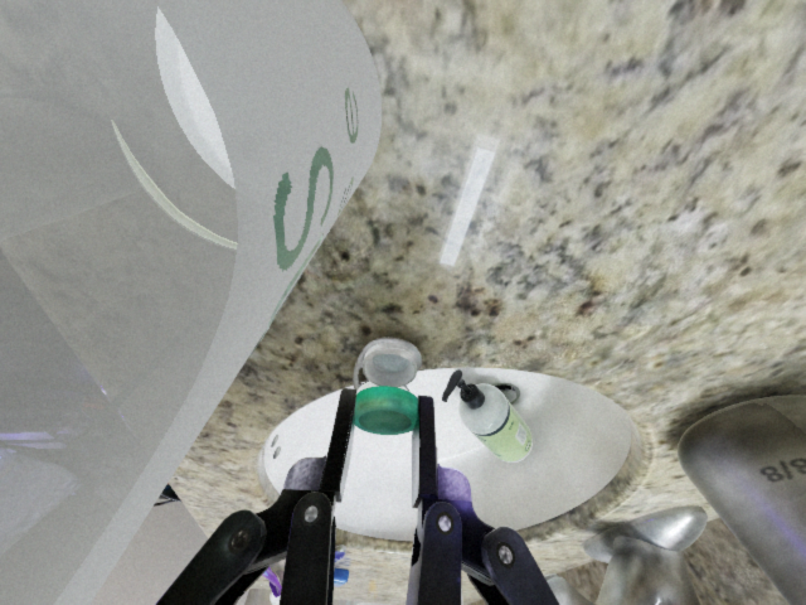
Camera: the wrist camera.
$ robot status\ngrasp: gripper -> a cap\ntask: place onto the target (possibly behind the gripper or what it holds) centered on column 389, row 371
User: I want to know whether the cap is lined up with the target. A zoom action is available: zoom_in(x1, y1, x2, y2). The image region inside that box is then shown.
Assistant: zoom_in(330, 330, 460, 460)
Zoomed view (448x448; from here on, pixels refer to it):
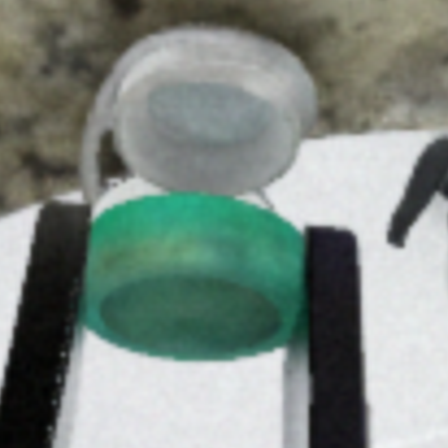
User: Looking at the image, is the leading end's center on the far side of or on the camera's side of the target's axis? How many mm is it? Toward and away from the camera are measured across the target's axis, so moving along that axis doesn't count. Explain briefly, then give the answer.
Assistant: Leading end at (195, 250), target at (206, 142)
Gap along the axis ≈ 12.4 mm
Pushed straight on, it lands at (202, 175)
Its miss has a component of 32.7 px away from the camera
Scale that way ≈ 4.46 px/mm
Offset = 32.7 / 4.46 = 7.3 mm
=> far side, 7.3 mm
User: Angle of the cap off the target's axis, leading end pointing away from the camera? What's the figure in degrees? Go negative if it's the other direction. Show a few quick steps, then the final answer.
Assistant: Leading end at (195, 250)
10 mm back along its center line: (189, 324)
If it were straight, that would be at (189, 320)
The difference has a component of 4.8 px away from the camera
At about 4.22 px/mm, that's 4.8 / 4.22 = 1.1 mm
Its back end leans asin(1.1 / 10) = 6° that way, so its leading end points towards the camera
=> -6
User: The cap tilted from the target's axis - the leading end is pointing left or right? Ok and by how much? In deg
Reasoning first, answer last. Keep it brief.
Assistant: Leading end at (195, 250)
10 mm back along its center line: (189, 324)
If it were straight, that would be at (189, 320)
The difference has a component of 1.0 px right
At about 7.85 px/mm, that's 1.0 / 7.85 = 0.1 mm
Its back end leans asin(0.1 / 10) = 1° that way, so its leading end points left
=> left, 1°
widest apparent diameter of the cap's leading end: 227 px
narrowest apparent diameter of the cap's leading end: 108 px
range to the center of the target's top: 13.5 cm
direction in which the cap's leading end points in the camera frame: [0.03, -0.68, 0.73]
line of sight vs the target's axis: 51°
